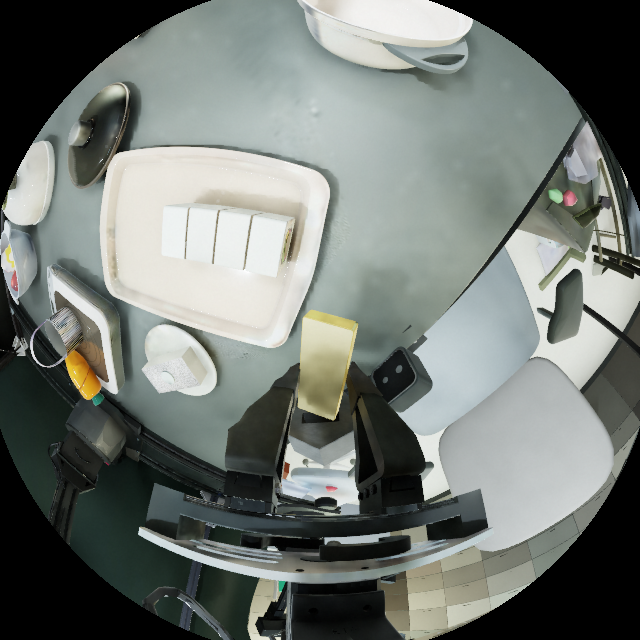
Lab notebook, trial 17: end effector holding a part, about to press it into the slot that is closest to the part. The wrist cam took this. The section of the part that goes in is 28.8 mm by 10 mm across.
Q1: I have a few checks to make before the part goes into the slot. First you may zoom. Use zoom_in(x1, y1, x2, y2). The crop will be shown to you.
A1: zoom_in(230, 310, 380, 460)
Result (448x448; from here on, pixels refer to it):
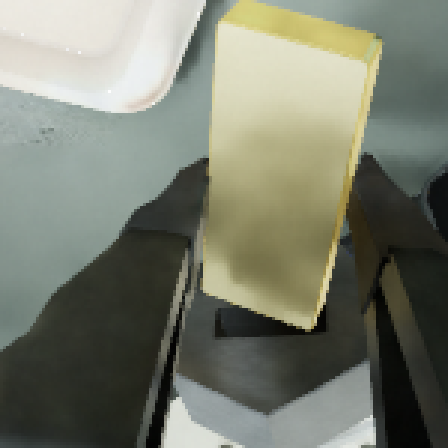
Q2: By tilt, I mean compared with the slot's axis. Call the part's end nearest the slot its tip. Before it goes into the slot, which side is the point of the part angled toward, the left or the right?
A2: It's angled toward the left.
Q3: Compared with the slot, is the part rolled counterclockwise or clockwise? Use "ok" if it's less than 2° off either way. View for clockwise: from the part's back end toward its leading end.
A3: Clockwise
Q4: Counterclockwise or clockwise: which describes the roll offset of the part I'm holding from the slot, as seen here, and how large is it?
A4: Clockwise, 19°.
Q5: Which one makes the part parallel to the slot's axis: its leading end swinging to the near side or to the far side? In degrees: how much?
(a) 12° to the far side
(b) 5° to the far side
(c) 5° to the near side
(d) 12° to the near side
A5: c
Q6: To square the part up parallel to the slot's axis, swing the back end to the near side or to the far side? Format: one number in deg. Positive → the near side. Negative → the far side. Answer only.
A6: -5
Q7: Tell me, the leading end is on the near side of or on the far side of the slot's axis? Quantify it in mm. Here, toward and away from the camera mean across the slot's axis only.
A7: 3 mm to the near side
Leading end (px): [262, 297]
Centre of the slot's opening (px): [270, 320]
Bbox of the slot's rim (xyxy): [213, 300, 326, 339]
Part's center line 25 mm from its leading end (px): [272, 230]
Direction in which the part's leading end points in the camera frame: [-0.09, 0.86, 0.50]
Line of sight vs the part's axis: 38°
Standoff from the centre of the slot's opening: 13 mm
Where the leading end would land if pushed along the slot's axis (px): [270, 327]
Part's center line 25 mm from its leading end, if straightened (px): [244, 228]
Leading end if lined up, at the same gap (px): [262, 289]
